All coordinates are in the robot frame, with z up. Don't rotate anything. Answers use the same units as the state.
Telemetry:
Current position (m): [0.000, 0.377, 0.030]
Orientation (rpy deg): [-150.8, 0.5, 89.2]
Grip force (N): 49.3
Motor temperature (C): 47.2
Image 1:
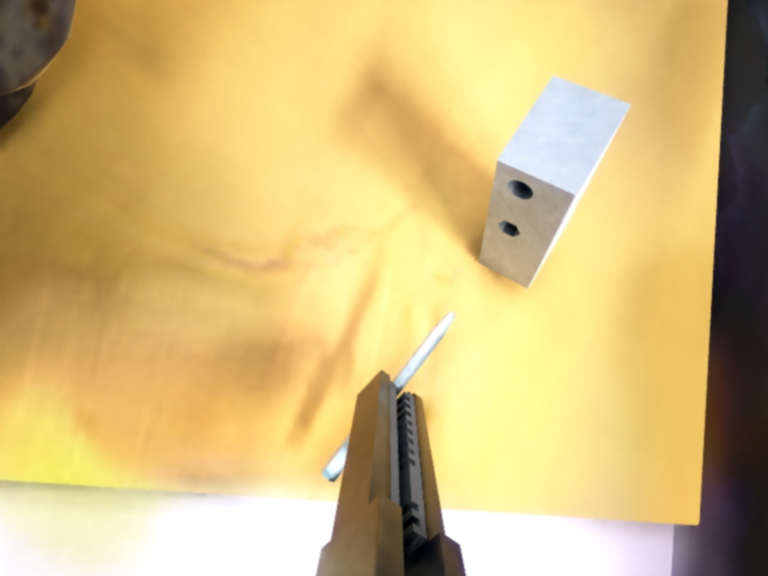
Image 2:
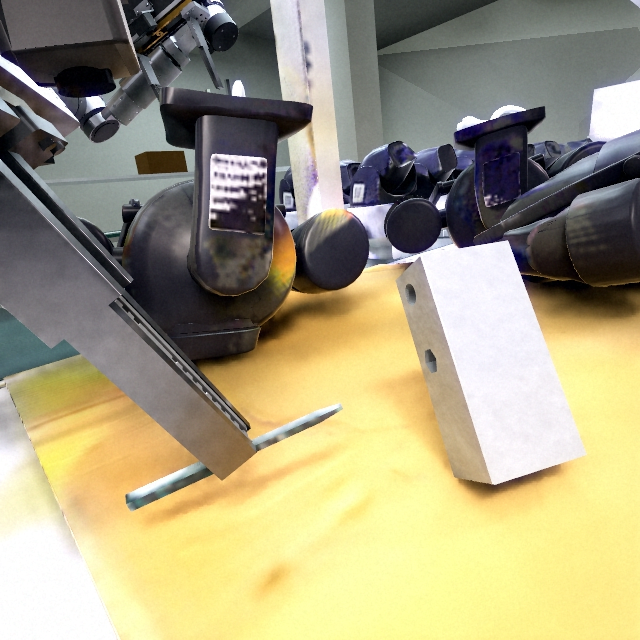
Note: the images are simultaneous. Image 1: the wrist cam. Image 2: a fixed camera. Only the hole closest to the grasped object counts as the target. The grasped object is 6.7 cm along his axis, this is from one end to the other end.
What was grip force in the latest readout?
49.3 N
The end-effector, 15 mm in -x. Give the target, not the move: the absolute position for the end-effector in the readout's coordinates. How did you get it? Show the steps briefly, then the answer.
Now at [0.000, 0.377, 0.030]
Move by [-0.015, 0.000, 0.000]
x: 0.000 - 0.015 = -0.015
y: 0.377 + 0.000 = 0.377
z: 0.030 + 0.000 = 0.030
=> [-0.015, 0.377, 0.030]
